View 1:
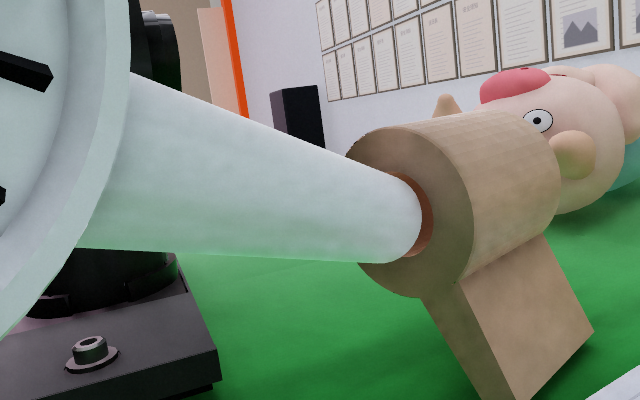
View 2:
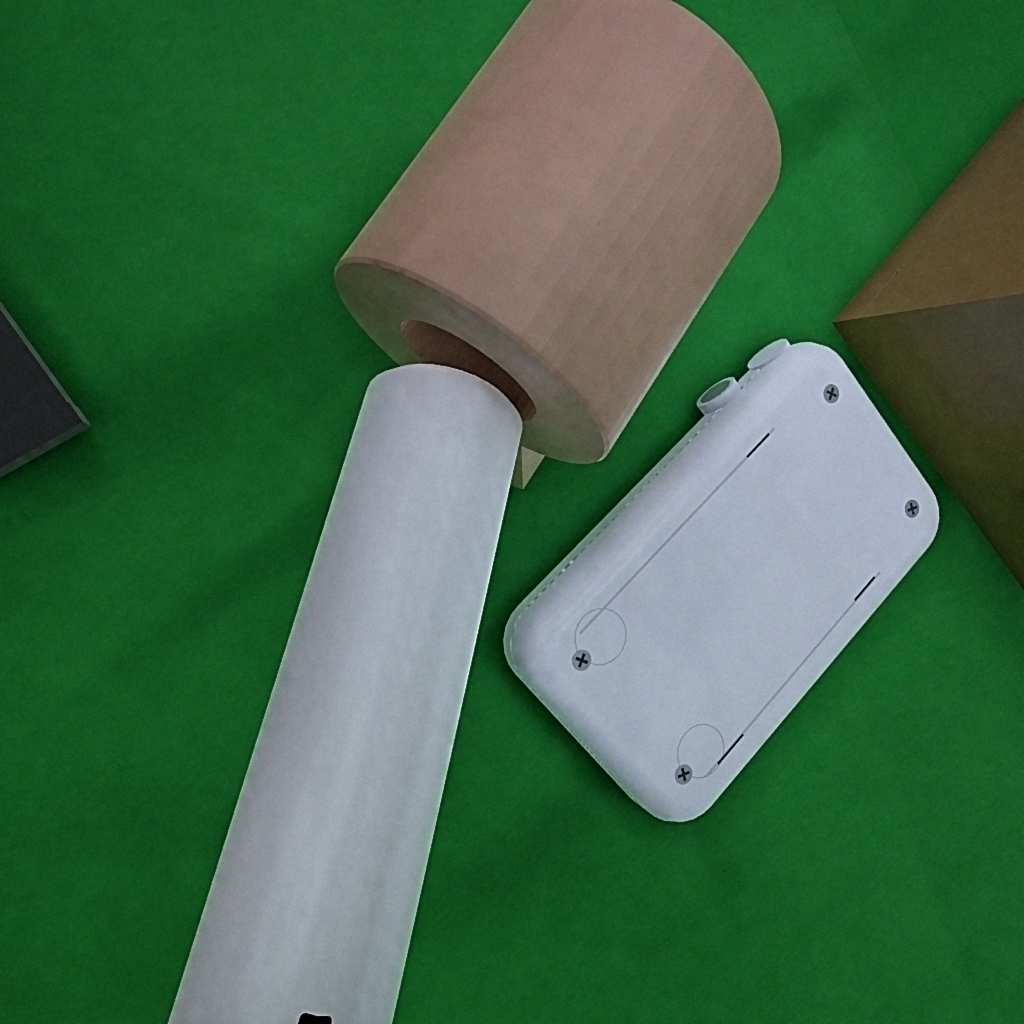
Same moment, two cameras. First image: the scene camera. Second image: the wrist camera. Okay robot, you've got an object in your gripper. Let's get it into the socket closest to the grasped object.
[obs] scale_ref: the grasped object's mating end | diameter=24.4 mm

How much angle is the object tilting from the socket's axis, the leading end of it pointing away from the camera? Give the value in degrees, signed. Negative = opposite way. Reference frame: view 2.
+18
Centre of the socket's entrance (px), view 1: (396, 214)
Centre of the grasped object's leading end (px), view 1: (382, 219)
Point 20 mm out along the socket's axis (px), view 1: (348, 232)
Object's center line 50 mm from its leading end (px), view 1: (270, 195)
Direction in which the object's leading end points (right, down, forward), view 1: [0.54, 0.13, 0.83]
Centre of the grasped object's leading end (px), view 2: (447, 404)
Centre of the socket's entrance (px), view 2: (468, 372)
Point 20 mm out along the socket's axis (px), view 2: (396, 478)
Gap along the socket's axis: 6.2 mm
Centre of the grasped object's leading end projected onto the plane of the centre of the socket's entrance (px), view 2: (468, 372)
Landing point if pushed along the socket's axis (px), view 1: (396, 214)
